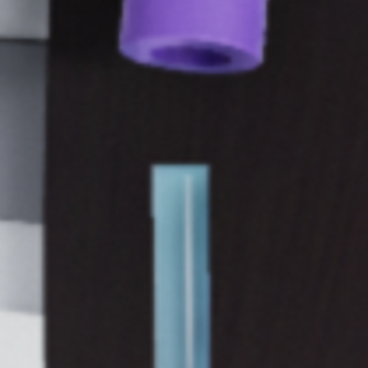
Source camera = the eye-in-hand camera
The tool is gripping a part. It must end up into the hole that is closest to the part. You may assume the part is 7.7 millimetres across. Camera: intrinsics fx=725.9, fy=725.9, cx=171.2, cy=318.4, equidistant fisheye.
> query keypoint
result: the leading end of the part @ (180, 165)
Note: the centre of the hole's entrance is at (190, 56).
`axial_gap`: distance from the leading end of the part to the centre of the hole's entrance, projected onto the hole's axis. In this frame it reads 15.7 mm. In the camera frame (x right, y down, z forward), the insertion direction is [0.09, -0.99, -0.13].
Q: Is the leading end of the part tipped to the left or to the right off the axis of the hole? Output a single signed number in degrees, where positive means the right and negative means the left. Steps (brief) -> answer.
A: Leading end at (180, 165)
20 mm back along its center line: (181, 306)
If it were straight, that would be at (167, 307)
The difference has a component of 14.2 px to the right
At about 7.03 px/mm, that's 14.2 / 7.03 = 2.0 mm
Its tail end leans asin(2.0 / 20) = 6° that way, so its leading end points to the left
So: -6
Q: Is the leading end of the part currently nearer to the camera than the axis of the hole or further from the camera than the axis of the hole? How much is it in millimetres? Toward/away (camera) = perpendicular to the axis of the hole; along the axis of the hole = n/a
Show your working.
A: Leading end at (180, 165), hole at (190, 56)
Gap along the axis ≈ 15.7 mm
Pushed straight in, it lands at (190, 57)
Its miss has a component of 0.8 px further from the camera
Scale that way ≈ 1.58 px/mm
Offset = 0.8 / 1.58 = 0.5 mm
So: further, 0.5 mm
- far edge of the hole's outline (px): (189, 65)
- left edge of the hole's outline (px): (148, 53)
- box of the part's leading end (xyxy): [153, 165, 207, 166]
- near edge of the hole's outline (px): (191, 46)
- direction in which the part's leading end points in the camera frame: [-0.01, -0.98, -0.20]
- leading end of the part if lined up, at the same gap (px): (180, 165)
